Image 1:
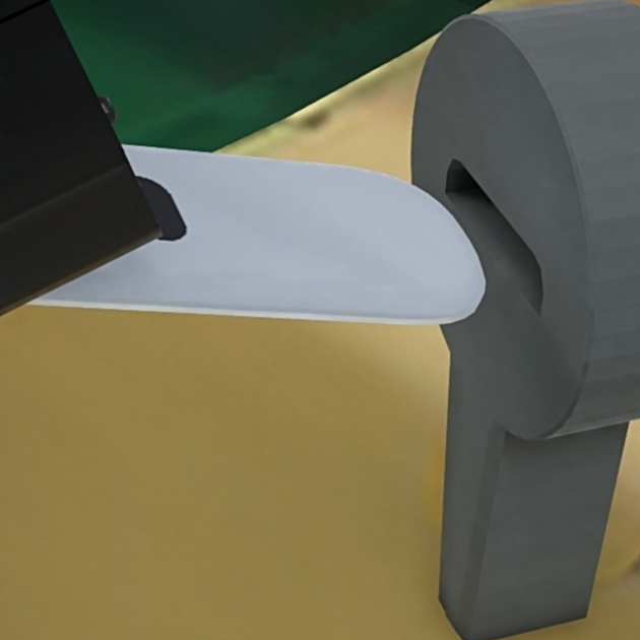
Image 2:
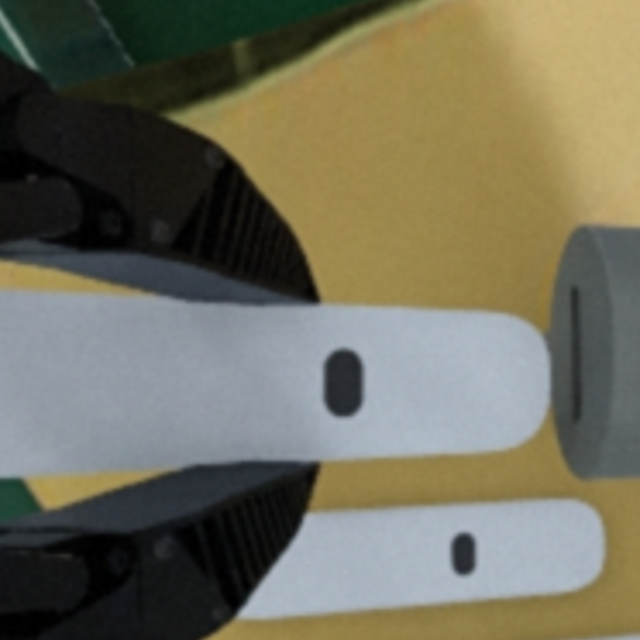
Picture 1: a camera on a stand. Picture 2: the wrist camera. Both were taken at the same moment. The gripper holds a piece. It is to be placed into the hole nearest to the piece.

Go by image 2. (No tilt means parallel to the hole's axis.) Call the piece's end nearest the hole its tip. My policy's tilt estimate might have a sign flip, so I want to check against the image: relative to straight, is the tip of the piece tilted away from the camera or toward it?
The tip is tilted away from the camera.

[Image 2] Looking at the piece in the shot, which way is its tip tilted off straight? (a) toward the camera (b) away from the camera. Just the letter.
b

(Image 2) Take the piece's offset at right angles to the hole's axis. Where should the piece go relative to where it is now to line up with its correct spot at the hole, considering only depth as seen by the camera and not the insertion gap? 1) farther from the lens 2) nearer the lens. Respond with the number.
1

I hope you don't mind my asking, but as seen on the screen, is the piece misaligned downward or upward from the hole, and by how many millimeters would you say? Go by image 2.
Downward, 8 mm

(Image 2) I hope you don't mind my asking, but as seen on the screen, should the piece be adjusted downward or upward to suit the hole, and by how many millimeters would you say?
Upward, 8 mm

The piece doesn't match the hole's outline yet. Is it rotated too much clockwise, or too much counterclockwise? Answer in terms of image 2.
It's rotated too much clockwise.

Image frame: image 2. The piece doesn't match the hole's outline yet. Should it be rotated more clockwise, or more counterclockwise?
It should be rotated more counterclockwise.

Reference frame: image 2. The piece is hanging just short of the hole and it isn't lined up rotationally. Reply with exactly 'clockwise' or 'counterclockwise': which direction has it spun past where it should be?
clockwise
